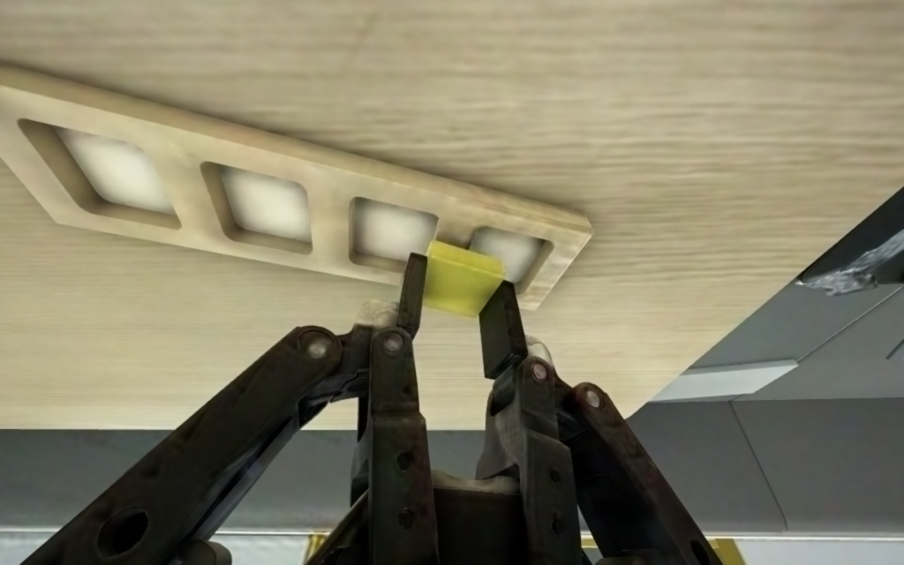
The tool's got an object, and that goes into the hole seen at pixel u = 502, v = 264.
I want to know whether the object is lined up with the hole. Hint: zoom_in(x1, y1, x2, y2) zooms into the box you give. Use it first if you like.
zoom_in(290, 110, 620, 440)
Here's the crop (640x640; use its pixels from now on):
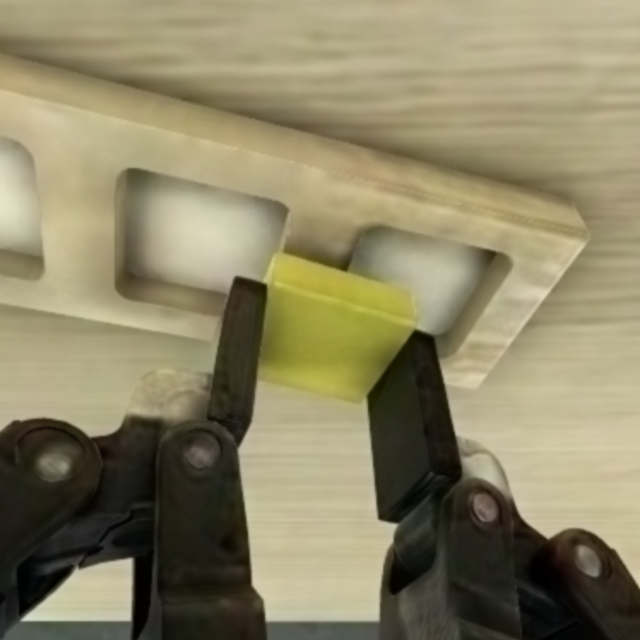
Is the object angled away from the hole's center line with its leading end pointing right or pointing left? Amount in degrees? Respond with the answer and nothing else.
0°
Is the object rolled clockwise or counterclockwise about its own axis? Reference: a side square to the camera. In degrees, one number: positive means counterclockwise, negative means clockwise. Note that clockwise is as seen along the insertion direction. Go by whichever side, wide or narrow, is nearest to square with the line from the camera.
-22
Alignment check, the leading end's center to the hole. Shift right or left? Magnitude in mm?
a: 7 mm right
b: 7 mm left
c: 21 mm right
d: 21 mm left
c
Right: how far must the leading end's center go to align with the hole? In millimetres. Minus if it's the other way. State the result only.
21
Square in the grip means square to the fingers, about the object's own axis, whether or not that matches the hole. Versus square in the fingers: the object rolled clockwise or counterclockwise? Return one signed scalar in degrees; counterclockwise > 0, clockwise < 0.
0
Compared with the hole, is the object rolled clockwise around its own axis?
yes
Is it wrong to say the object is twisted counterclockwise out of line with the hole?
Yes
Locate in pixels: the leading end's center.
(321, 316)
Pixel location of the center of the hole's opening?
(413, 300)
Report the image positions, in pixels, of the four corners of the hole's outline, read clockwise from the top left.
(366, 221), (520, 257), (450, 362), (320, 337)
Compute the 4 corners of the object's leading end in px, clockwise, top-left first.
(275, 248), (413, 290), (358, 371), (237, 340)
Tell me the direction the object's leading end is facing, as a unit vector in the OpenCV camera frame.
[0.01, -0.72, 0.70]
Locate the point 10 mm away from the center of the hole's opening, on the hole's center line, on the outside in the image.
(418, 330)
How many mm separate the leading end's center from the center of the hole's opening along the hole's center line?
6 mm
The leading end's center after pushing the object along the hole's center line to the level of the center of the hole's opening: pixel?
(321, 299)
